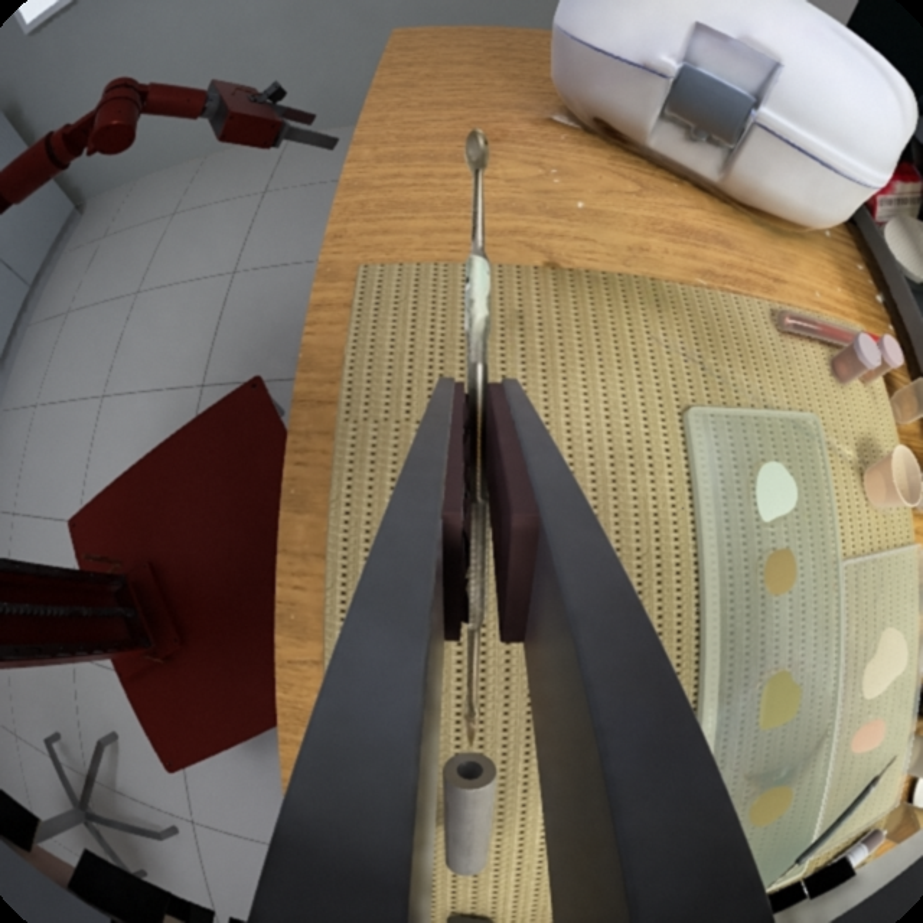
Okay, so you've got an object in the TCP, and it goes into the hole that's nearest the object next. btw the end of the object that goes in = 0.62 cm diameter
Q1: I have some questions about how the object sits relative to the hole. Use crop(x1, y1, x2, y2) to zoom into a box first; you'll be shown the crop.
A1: crop(390, 640, 600, 850)
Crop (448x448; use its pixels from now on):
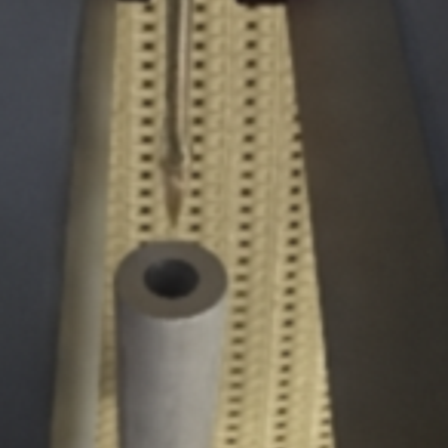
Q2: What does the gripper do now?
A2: Swing the object's tail end 9.4 degrees toward the viewer, pivoting on its leading end. Shift the object 0.0082 m away from the viewer. Then slide it straight in.
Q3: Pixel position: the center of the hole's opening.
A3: (171, 278)
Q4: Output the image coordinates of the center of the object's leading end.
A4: (173, 227)
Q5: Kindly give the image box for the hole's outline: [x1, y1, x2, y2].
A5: [143, 258, 199, 298]
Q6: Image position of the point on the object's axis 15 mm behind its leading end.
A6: (176, 130)
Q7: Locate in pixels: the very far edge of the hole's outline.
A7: (172, 258)
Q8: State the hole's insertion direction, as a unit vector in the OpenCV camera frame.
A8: [-0.01, 0.99, 0.17]
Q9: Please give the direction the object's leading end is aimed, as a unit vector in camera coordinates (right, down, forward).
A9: [-0.01, 1.00, 0.01]
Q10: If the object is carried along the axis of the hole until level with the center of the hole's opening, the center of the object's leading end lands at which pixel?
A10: (170, 320)
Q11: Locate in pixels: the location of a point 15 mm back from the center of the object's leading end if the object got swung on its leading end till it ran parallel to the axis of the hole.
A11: (176, 142)
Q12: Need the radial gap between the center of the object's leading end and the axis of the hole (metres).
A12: 0.0082
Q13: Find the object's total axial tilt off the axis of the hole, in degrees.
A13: 9.4
